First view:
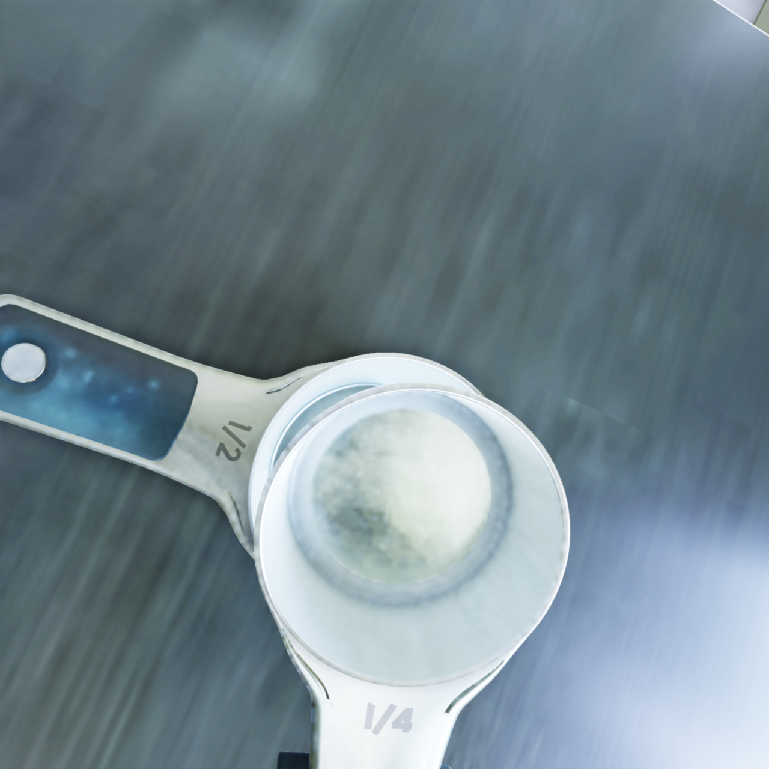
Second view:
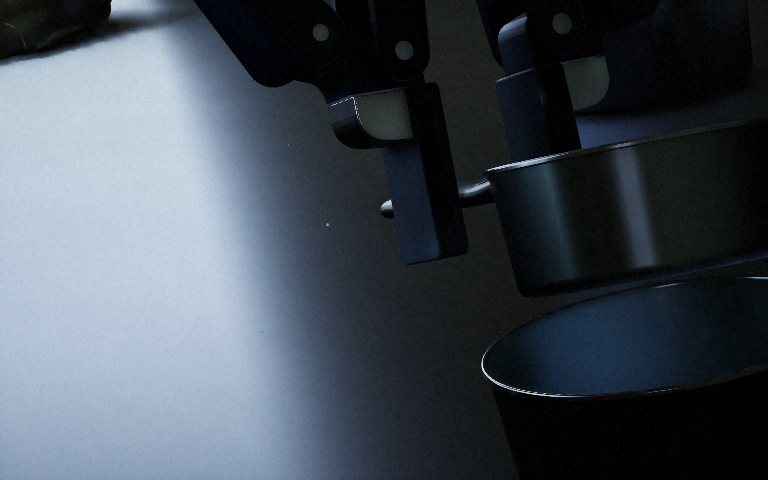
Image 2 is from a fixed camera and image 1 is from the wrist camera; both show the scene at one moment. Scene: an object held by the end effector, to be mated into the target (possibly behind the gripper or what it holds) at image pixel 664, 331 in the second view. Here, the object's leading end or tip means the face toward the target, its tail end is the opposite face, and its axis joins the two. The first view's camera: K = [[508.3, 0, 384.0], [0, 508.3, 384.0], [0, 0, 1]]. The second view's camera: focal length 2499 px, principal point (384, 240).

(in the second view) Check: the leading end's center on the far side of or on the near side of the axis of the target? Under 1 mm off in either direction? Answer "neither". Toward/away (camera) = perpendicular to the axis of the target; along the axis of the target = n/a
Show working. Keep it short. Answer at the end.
The second view: leading end at (656, 275), target at (664, 331)
The first view: leading end at (400, 496), target at (391, 492)
Let g be the gap along the axis, d the offset away from the second view's camera, and s the offset to the right in the second view
s ≈ 0.4 mm
In the second view it looks 10.9 mm out along the axis: 0.96 g + 0.28 d = 10.9
In the first view it looks -0.3 mm across the axis (down is positive): 0.99 d - 0.14 s = -0.3
Solving: g = 11.4 mm, d = -0.2 mm
Answer: neither
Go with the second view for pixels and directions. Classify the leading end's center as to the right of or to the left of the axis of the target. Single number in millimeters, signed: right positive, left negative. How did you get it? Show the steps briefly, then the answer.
Leading end at (656, 275), target at (664, 331)
Gap along the axis ≈ 11.4 mm
Pushed straight in, it lands at (666, 331)
Its miss has a component of 2.3 px right
Scale that way ≈ 5.17 px/mm
Offset = 2.3 / 5.17 = 0.4 mm
Answer: 0.4
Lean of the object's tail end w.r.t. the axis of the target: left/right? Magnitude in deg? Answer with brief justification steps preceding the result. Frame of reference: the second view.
Leading end at (656, 275)
20 mm back along its center line: (637, 173)
If it were straight, that would be at (638, 175)
The difference has a component of 0.7 px left
At about 5.22 px/mm, that's 0.7 / 5.22 = 0.1 mm
Its tail end leans asin(0.1 / 20) = 0° that way
Answer: 0°
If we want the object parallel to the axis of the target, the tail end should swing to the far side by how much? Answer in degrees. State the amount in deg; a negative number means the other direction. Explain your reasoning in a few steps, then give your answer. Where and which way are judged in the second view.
If it were straight, the object would be seen about 75° from end-on
It's seen about 88° from end-on
Its tail end leans 88 - 75 = 13° to the far side, so its leading end points to the near side
Answer: -13
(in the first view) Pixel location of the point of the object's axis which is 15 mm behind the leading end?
(408, 520)
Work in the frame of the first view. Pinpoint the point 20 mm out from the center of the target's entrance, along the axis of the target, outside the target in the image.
(411, 503)
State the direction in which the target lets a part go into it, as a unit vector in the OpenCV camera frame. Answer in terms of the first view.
[-0.21, 0.09, 0.97]
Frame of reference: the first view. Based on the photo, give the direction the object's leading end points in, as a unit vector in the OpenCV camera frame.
[-0.07, -0.10, 0.99]
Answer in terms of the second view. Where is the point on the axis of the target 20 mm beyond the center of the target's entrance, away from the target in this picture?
(646, 233)
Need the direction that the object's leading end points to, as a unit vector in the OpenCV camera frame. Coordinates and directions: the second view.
[0.18, 0.98, -0.01]
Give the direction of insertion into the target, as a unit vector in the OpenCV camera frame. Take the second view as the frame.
[0.19, 0.95, 0.23]
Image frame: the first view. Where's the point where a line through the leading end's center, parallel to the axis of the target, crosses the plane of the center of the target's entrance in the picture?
(390, 491)
